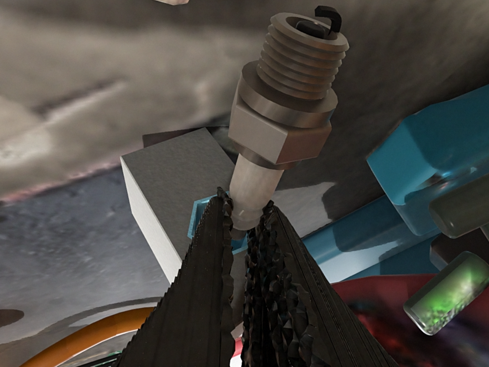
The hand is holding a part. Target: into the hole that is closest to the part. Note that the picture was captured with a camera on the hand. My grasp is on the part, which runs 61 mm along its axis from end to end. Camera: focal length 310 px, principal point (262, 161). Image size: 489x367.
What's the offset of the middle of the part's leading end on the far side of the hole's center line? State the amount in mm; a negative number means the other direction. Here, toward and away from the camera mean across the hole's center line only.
-15.0
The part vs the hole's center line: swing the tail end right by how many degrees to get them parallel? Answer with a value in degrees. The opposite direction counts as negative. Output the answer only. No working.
-2
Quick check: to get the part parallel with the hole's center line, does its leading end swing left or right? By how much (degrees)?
right, 2°
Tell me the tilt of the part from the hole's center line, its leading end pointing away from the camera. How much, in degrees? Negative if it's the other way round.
-10
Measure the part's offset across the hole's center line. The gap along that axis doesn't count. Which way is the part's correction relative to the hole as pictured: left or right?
Left
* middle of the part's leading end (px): (235, 232)
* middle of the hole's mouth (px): (224, 222)
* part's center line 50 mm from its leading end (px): (297, 67)
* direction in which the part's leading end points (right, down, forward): [-0.28, 0.73, 0.62]
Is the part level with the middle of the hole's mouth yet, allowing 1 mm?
no
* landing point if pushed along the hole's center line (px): (225, 264)
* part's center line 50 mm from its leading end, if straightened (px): (280, 89)
